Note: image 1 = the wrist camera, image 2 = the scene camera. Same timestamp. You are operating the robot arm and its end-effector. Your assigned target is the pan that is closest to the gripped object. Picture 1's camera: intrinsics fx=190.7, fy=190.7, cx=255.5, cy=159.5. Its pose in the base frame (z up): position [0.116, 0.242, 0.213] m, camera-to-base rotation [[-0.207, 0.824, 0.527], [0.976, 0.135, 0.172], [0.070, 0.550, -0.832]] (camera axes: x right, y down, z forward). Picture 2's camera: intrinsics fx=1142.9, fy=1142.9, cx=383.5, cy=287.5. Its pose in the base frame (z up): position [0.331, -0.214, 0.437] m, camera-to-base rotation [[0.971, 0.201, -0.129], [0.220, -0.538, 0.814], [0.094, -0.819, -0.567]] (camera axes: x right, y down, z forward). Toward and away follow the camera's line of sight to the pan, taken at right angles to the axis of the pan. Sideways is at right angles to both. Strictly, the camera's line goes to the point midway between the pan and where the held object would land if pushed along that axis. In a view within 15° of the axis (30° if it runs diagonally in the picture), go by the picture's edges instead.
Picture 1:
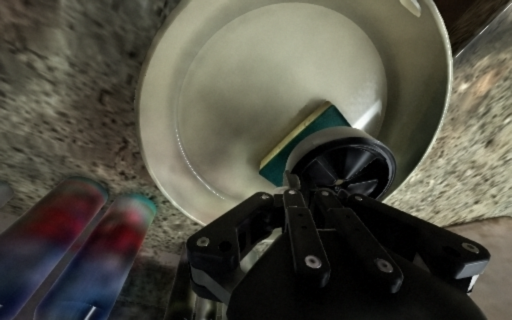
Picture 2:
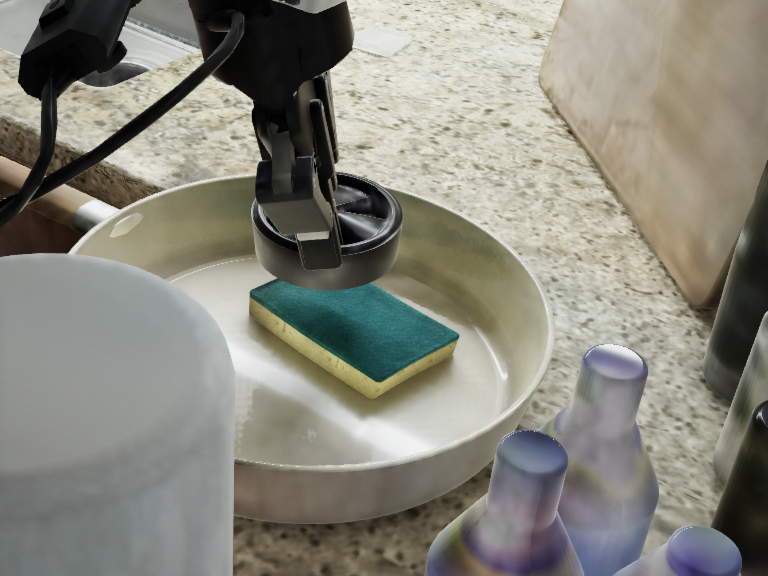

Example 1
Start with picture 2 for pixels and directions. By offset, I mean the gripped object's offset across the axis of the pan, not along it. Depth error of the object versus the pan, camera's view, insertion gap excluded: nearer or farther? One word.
farther

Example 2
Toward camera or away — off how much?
35.2 mm away from the camera.

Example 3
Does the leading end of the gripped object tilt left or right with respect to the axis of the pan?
Right

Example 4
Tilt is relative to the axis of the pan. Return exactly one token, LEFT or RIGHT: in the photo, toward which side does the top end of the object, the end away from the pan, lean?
LEFT

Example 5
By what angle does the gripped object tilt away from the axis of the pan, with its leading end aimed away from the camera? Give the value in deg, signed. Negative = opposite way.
1
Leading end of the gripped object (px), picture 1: x=330, y=166
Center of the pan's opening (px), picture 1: x=293, y=154
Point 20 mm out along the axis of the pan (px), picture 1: x=298, y=166
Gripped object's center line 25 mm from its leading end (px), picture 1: x=342, y=182
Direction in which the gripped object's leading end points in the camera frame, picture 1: [-0.05, -0.52, 0.85]
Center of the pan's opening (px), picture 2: x=306, y=295
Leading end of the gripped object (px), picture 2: x=326, y=247
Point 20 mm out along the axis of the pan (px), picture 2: x=308, y=266
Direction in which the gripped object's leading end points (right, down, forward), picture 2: [-0.06, 0.81, 0.59]
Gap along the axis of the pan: 10.9 mm
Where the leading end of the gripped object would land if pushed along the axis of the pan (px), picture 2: x=325, y=262
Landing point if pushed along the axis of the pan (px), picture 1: x=326, y=160
